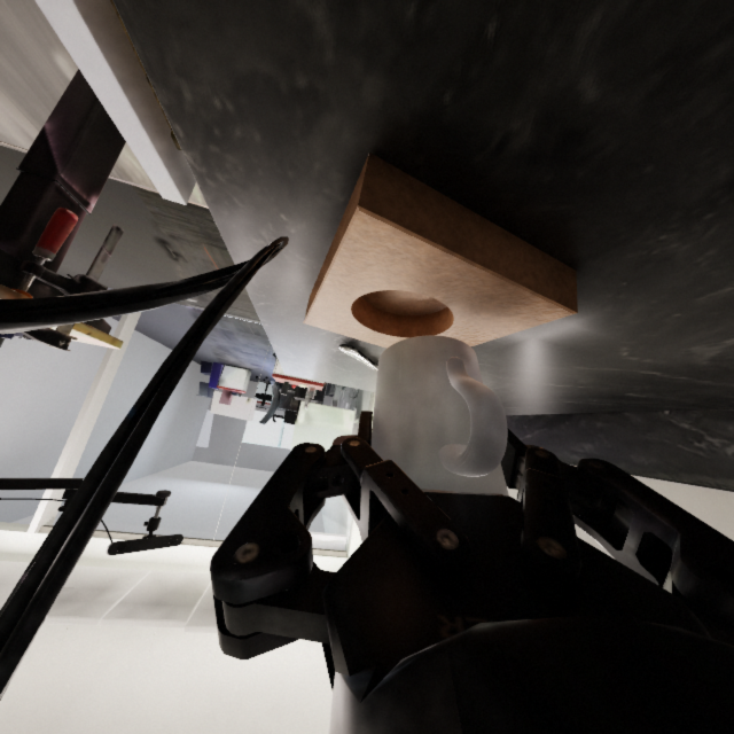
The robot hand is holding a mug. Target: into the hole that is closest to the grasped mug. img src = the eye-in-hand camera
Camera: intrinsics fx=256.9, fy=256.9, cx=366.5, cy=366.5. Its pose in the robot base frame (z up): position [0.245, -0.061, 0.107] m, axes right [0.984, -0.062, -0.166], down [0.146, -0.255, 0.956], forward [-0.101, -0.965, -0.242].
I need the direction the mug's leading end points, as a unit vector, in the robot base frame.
[-0.11, -0.25, -0.96]
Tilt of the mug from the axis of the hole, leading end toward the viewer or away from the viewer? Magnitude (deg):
Away, 14°
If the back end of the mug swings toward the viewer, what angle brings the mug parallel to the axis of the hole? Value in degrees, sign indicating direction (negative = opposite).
-14
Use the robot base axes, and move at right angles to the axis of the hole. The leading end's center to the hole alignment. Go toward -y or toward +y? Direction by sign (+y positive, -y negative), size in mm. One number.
3.7
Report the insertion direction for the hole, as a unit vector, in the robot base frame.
[0.00, 0.00, -1.00]
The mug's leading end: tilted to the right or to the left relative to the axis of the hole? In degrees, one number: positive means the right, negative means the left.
-7
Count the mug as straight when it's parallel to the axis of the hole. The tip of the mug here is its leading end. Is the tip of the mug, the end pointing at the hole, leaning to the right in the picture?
No
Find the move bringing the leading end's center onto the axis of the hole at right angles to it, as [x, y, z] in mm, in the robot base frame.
[-20.9, 3.7, 0.0]
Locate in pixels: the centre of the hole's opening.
(400, 318)
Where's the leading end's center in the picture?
(425, 361)
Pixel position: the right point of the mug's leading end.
(473, 362)
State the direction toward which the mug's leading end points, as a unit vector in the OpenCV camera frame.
[0.06, -0.87, 0.48]
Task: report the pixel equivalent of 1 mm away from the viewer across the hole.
0.6
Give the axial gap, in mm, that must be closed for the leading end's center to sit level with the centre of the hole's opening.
27.7 mm
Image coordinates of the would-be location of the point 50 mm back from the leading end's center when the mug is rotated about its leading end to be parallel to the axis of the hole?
(416, 436)
